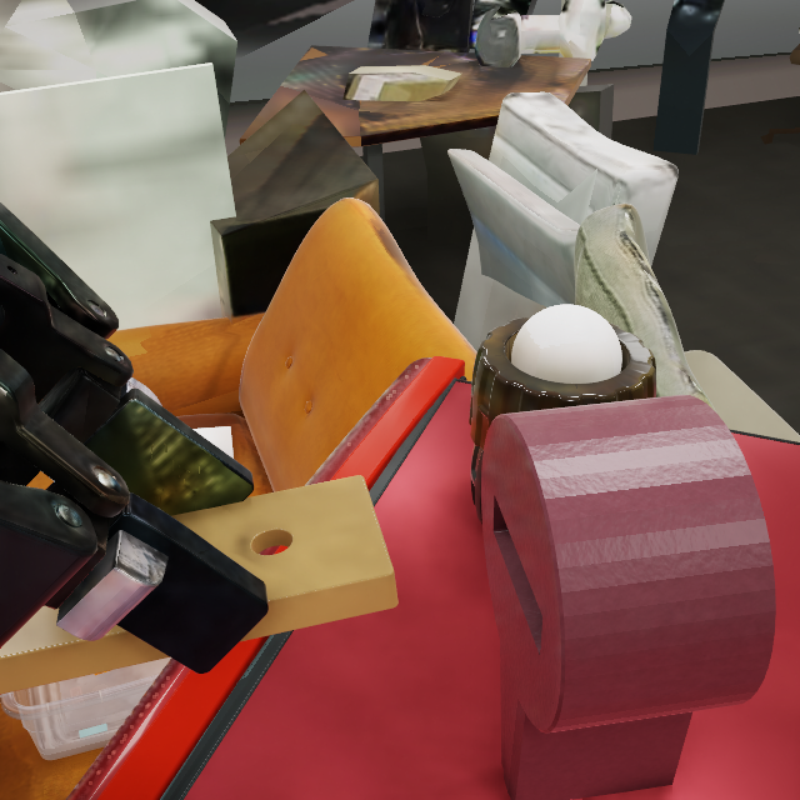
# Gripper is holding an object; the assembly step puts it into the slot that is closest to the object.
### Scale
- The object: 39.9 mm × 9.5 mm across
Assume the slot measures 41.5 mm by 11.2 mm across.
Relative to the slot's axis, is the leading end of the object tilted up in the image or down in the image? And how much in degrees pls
5° up
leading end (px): [380, 536]
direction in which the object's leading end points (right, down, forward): [0.97, -0.19, 0.13]
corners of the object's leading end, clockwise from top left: [363, 473], [395, 573], [399, 607], [367, 505]
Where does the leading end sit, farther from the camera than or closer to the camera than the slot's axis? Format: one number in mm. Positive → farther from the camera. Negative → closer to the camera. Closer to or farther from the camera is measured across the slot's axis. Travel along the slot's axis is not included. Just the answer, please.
10.9
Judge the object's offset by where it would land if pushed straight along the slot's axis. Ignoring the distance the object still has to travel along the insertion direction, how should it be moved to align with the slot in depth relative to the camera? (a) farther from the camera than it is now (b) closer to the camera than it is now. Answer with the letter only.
b
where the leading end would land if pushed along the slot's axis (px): [499, 521]
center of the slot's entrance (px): [515, 570]
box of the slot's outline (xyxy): [493, 494, 542, 656]
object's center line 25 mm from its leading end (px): [272, 558]
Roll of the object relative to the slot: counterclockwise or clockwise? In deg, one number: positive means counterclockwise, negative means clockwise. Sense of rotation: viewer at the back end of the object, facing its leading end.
3
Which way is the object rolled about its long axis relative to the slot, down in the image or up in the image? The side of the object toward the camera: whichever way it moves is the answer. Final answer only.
up
